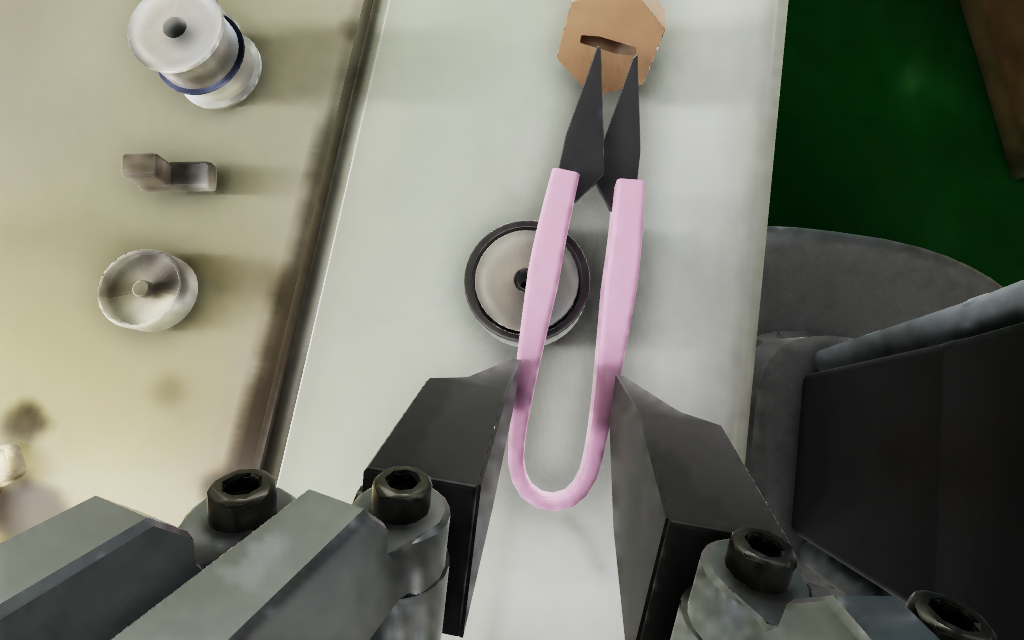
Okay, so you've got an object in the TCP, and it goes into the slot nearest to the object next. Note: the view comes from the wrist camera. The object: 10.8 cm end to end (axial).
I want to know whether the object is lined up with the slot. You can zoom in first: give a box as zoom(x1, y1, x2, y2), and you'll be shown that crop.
zoom(480, 0, 750, 270)
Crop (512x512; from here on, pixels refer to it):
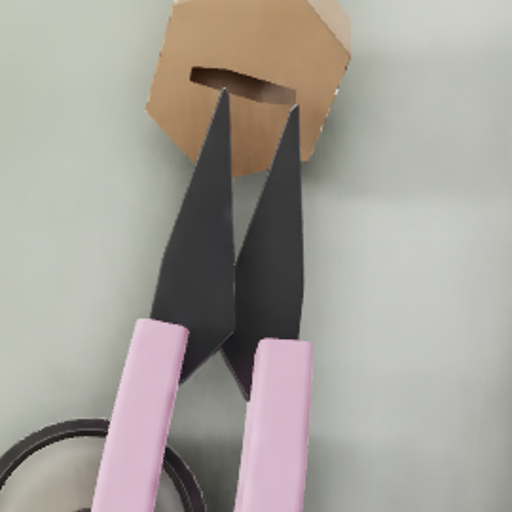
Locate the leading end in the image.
(260, 97)
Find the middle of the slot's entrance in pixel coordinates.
(244, 86)
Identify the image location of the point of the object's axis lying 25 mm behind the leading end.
(231, 275)
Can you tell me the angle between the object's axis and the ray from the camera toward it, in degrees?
52
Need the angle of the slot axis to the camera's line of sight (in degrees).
20
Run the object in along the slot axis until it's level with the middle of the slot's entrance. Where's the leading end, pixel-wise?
(261, 88)
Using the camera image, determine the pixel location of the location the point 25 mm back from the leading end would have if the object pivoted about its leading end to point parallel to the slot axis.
(249, 186)
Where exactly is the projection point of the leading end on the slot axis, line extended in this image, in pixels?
(242, 95)
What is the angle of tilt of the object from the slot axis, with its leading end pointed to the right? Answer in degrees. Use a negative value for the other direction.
+1
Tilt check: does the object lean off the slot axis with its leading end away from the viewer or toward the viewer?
toward
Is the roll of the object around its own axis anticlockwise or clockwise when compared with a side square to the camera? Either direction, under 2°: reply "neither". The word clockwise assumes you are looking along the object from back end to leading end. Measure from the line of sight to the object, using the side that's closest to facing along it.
clockwise
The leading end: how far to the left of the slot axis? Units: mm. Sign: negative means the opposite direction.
-2
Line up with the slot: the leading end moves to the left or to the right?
left
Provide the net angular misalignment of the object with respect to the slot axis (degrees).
31
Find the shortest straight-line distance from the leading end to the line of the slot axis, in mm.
2
